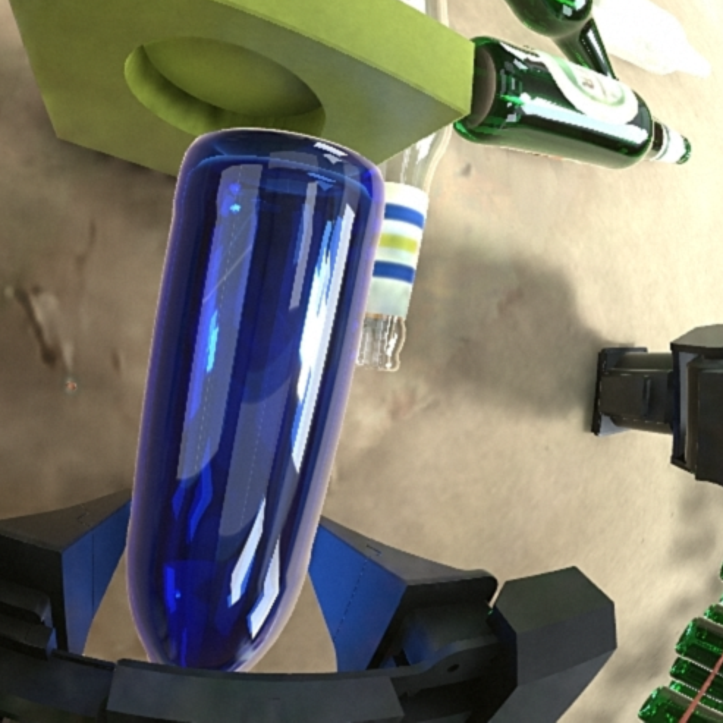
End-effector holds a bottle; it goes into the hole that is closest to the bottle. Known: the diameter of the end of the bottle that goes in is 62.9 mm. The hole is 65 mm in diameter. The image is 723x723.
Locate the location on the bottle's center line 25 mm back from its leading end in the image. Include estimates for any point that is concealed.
(274, 234)

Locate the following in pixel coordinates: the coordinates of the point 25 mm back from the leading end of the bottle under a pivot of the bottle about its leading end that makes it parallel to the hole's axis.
(267, 230)

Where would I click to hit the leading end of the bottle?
(288, 154)

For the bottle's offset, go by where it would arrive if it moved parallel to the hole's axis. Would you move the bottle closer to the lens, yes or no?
Yes

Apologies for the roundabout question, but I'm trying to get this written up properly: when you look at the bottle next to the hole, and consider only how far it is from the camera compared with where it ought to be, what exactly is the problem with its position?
It's too far from the camera

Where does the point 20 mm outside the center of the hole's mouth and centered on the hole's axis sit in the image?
(202, 159)

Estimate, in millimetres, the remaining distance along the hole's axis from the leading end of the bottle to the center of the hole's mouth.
9.7 mm

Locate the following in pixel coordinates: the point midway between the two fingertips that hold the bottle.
(226, 511)

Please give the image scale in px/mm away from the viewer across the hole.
1.5

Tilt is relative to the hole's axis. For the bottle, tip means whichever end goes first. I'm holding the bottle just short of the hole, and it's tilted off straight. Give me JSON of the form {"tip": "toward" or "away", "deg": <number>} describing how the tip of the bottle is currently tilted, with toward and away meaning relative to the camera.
{"tip": "toward", "deg": 10}

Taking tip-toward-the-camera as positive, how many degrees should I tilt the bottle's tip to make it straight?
-10 degrees

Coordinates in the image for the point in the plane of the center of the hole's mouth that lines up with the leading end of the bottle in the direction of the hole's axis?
(296, 127)

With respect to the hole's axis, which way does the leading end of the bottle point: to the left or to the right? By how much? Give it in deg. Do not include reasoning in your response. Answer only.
6° left

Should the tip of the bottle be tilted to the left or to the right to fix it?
The tip should be tilted to the right.

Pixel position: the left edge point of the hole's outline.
(125, 77)
